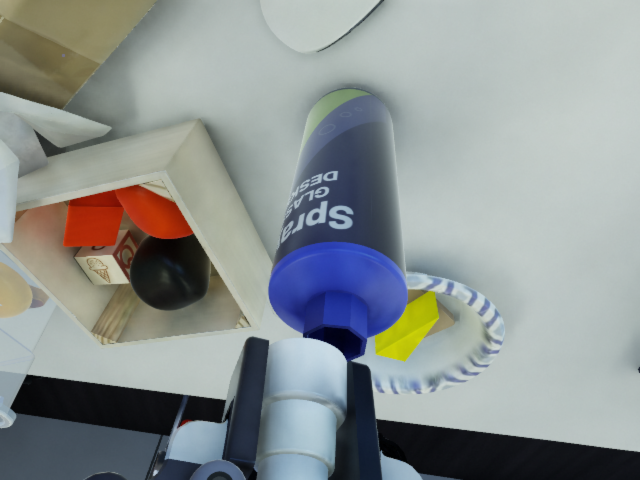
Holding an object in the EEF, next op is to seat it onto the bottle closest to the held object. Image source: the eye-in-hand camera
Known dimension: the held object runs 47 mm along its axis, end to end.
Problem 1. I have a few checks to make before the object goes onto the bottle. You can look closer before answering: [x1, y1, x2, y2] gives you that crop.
[160, 240, 400, 480]
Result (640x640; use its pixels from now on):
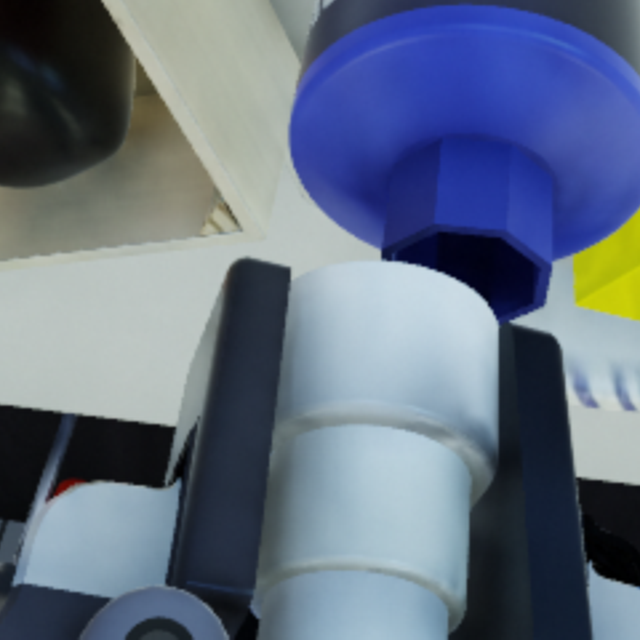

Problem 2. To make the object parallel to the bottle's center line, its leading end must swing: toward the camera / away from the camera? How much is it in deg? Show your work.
If it were straight, the object would be seen about 57° from end-on
It's seen about 57° from end-on
Its rear end leans 57 - 57 = 0°
=> 0 deg

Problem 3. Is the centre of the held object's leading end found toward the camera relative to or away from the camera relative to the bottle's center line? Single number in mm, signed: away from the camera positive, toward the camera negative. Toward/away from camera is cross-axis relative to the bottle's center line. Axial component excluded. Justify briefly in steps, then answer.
Leading end at (381, 330), bottle at (464, 279)
Gap along the axis ≈ 9.6 mm
Pushed straight on, it lands at (389, 262)
Its miss has a component of 9.8 px toward the camera
Scale that way ≈ 4.86 px/mm
Offset = 9.8 / 4.86 = 2.0 mm
=> -2.0

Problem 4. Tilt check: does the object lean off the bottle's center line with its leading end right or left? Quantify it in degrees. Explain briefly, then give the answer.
Leading end at (381, 330)
30 mm back along its center line: (358, 601)
If it were straight, that would be at (346, 601)
The difference has a component of 12.1 px right
At about 10.38 px/mm, that's 12.1 / 10.38 = 1.2 mm
Its rear end leans asin(1.2 / 30) = 2° that way, so its leading end points left
=> 2 deg left

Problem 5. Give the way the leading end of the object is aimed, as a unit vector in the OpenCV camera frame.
[0.04, -0.65, 0.76]

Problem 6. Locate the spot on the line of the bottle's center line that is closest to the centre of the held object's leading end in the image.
(460, 348)
